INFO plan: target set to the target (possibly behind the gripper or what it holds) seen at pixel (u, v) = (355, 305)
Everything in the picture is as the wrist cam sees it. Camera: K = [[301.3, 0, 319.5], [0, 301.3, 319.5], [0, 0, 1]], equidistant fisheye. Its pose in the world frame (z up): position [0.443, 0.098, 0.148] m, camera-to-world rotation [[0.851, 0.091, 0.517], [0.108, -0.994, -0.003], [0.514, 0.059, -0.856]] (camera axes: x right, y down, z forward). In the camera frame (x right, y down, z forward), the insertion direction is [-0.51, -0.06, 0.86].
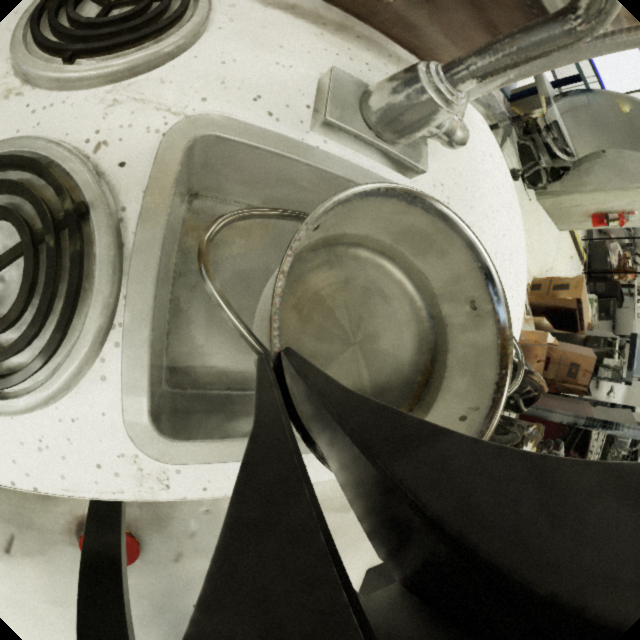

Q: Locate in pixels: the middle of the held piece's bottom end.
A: [354, 344]
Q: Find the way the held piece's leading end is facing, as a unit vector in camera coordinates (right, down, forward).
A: [-0.41, 0.15, 0.90]
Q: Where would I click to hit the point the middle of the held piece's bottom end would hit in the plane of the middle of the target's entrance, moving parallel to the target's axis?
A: [341, 341]
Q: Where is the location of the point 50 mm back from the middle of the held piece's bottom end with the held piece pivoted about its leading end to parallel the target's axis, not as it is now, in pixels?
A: [423, 358]
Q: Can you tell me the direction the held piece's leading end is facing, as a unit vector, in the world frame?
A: [0.13, -0.19, -0.97]
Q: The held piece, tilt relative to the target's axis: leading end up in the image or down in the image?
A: down
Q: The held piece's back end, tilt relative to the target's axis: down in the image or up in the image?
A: up
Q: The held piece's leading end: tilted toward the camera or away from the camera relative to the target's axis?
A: away
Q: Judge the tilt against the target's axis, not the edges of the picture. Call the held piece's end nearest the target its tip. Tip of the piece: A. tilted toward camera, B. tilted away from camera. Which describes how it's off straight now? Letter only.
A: B
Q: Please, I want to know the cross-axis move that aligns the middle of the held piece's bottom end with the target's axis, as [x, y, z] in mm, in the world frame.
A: [7.3, 22.8, 0.0]
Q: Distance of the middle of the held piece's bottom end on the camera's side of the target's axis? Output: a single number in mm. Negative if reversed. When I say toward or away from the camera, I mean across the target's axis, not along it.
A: 7.1
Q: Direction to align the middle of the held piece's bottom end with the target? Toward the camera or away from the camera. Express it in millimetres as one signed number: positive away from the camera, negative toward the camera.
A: 7.1
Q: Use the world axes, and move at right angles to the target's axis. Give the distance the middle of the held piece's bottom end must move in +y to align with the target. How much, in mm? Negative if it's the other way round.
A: 22.8
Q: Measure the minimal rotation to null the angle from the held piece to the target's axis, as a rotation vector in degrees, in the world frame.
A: [11, 8, 0]
